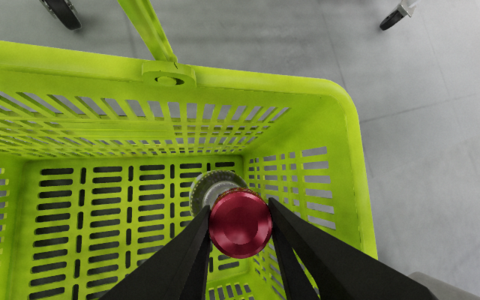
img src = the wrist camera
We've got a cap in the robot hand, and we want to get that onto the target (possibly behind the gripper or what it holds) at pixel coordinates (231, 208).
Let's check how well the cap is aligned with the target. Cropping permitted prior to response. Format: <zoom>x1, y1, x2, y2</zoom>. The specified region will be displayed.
<zoom>180, 170, 290, 280</zoom>
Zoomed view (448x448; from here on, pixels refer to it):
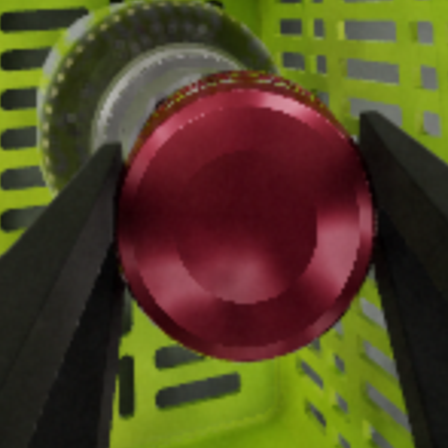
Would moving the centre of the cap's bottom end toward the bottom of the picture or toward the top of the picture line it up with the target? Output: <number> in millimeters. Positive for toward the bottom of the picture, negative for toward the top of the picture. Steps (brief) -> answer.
Leading end at [242, 187], target at [208, 157]
Gap along the axis ≈ 23.3 mm
Pushed straight on, it lands at [208, 159]
Its miss has a component of 2.2 px toward the bottom of the picture
Scale that way ≈ 5.22 px/mm
Offset = 2.2 / 5.22 = 0.4 mm
=> -0.4
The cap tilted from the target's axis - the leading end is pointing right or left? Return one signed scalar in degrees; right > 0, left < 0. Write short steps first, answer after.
Leading end at [242, 187]
20 mm back along its center line: [246, 226]
If it were straight, that would be at [283, 221]
The difference has a component of 35.2 px left
At about 6.82 px/mm, that's 35.2 / 6.82 = 5.2 mm
Its back end leans asin(5.2 / 20) = 15° that way, so its leading end points right
=> +15
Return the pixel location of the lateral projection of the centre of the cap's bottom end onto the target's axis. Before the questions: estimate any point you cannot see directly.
[242, 184]
